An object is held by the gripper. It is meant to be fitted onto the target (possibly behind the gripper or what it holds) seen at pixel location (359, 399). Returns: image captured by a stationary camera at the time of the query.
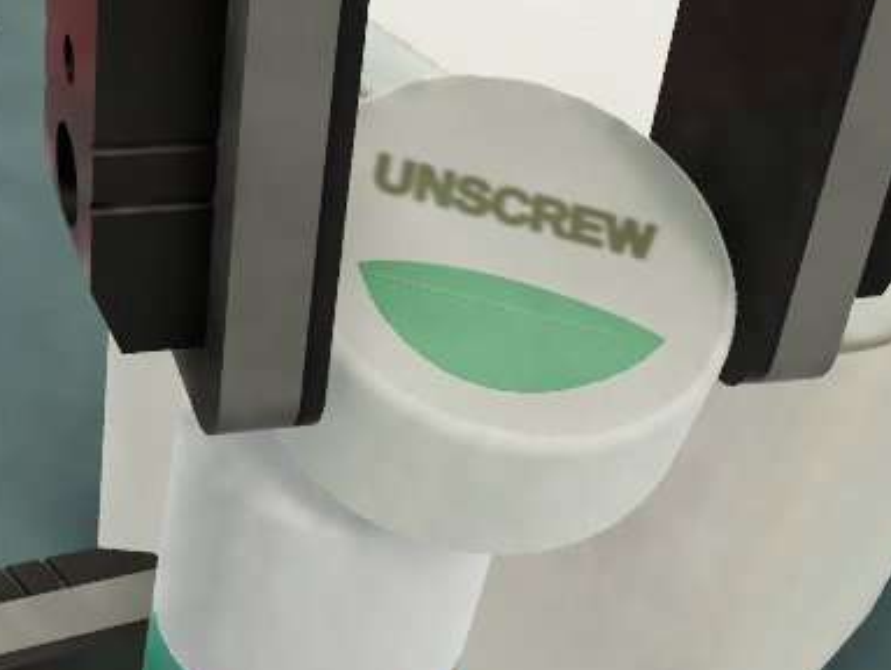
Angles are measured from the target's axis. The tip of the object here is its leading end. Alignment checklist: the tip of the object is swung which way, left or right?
left
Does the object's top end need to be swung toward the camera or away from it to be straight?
The top end needs to be swung away from the camera.
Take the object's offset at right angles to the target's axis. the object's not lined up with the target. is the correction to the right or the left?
to the left
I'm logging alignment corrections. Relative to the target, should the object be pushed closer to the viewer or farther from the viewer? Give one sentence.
It should be pushed closer to the viewer.
